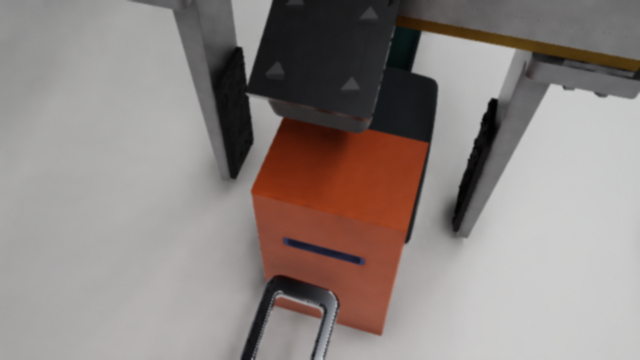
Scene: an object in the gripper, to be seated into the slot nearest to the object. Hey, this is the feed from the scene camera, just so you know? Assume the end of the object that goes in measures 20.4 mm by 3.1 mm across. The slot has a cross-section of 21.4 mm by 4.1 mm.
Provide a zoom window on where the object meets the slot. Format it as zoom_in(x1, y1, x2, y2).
zoom_in(230, 170, 420, 360)
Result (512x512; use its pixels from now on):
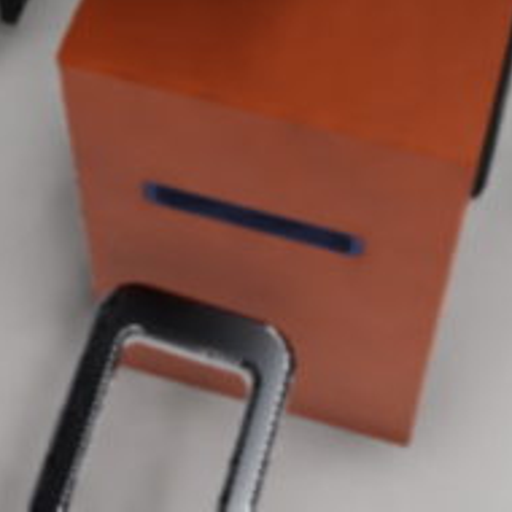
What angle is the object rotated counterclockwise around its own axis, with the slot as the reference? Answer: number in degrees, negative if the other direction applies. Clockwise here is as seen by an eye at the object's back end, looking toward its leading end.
-9.5
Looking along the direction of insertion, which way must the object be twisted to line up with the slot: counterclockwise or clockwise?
counterclockwise
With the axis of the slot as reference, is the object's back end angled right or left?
Right
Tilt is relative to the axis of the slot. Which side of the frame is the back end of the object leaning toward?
Right
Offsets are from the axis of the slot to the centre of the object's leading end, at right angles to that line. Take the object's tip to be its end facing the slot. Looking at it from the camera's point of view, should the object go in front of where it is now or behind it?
behind
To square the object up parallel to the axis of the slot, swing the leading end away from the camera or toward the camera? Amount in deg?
2.7° away
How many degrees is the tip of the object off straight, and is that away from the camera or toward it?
2.7°, toward the camera
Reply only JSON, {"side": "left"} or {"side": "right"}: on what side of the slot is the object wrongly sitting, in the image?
{"side": "left"}
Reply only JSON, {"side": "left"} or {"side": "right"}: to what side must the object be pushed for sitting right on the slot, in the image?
{"side": "right"}
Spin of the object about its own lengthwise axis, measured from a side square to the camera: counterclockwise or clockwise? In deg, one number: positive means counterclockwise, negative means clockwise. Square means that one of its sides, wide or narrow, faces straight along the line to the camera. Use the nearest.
-1.1
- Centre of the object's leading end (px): [205, 306]
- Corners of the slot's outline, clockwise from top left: [154, 183], [352, 236], [349, 254], [155, 203]
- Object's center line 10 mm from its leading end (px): [176, 400]
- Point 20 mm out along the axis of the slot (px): [194, 392]
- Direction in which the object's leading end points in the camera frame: [0.27, -0.81, 0.52]
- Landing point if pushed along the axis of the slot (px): [241, 199]
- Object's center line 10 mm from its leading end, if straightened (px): [174, 398]
